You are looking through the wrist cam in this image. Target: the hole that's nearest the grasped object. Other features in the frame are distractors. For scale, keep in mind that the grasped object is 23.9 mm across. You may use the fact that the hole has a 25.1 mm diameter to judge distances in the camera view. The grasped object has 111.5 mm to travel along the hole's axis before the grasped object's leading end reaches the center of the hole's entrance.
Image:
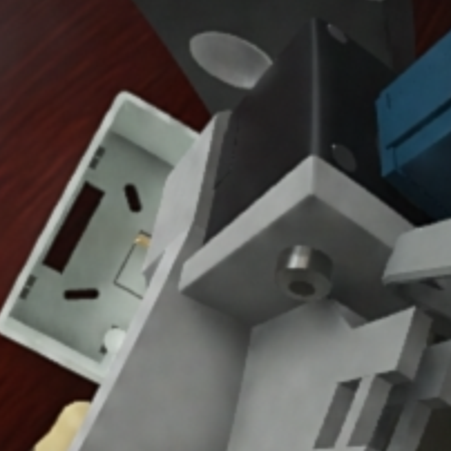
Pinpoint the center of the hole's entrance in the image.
(232, 61)
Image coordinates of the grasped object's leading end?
(97, 410)
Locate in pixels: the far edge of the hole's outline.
(225, 80)
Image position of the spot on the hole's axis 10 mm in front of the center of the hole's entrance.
(222, 86)
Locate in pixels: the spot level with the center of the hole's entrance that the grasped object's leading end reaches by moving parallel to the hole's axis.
(249, 69)
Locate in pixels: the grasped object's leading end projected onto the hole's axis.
(79, 401)
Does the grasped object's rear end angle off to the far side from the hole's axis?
Yes
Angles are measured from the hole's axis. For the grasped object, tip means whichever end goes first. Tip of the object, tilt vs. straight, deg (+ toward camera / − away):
14°
